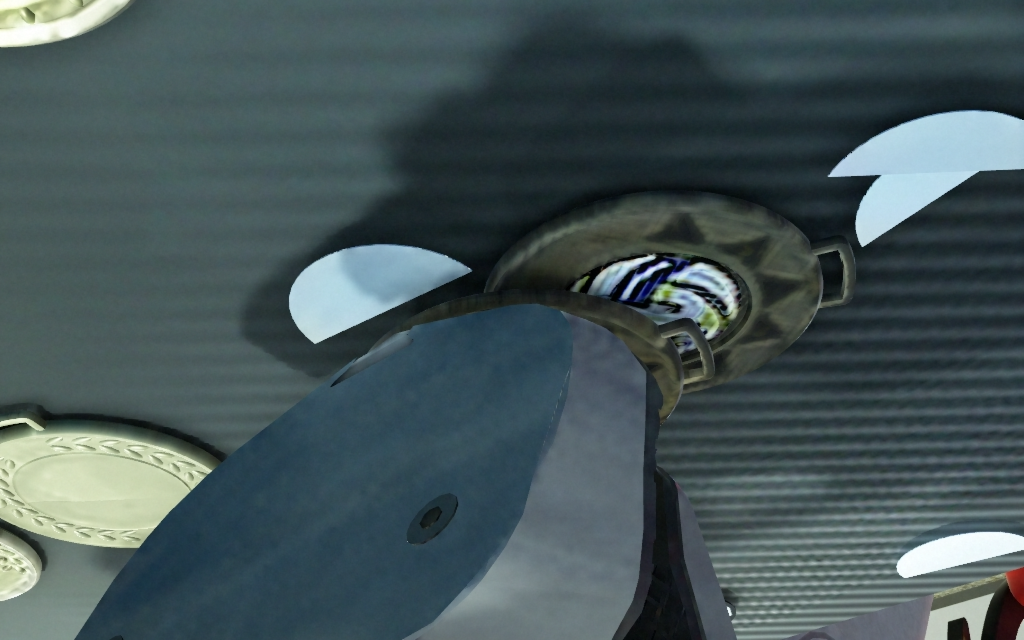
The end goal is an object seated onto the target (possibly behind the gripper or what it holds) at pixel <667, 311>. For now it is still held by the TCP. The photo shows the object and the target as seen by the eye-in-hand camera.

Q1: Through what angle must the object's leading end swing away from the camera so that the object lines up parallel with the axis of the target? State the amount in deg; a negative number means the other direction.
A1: -1
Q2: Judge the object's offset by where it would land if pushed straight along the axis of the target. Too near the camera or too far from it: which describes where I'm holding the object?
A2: Too far from it.
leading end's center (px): (533, 382)
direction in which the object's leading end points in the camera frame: [-0.06, -0.81, 0.59]
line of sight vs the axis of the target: 55°
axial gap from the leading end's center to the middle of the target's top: 3 mm
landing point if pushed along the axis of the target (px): (532, 359)
